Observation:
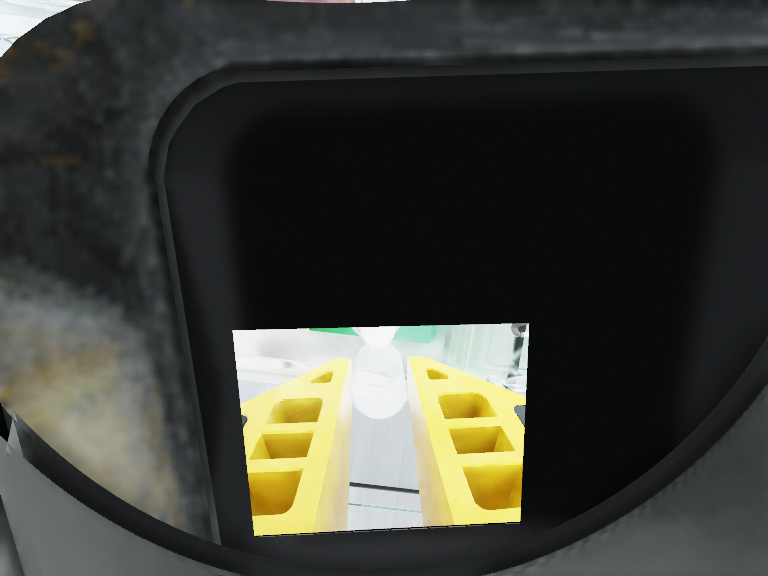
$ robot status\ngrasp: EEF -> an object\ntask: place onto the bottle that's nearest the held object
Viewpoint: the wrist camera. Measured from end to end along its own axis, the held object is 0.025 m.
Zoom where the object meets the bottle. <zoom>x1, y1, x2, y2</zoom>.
<zoom>320, 300, 440, 420</zoom>
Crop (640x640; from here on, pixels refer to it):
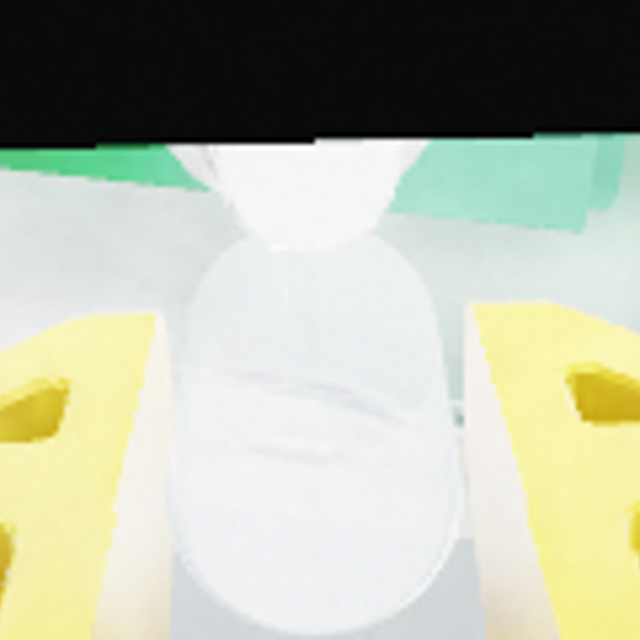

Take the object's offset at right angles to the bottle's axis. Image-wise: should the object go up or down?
Up

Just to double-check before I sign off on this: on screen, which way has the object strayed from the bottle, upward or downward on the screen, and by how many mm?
Downward, 7.8 mm

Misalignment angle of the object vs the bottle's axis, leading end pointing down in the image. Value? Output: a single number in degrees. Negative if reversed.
-2.8

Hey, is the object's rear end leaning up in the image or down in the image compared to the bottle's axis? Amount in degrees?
Down, 2.8°

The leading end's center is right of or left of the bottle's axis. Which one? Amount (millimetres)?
0.0 mm

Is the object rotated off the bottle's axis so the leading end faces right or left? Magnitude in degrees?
Right, 0.1°

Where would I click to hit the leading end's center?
[310, 343]

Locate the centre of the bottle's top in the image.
[308, 172]

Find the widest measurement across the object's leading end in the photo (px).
256 px

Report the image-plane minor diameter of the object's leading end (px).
242 px

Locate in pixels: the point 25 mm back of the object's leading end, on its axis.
[314, 508]

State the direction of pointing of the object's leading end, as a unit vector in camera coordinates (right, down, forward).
[-0.02, -0.16, 0.99]

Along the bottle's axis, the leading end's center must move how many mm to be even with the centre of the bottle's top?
Unclear when looking along the axis: probably 8 to 24 mm. A side view would settle it.

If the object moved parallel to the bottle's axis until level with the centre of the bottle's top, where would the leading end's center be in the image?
[308, 279]
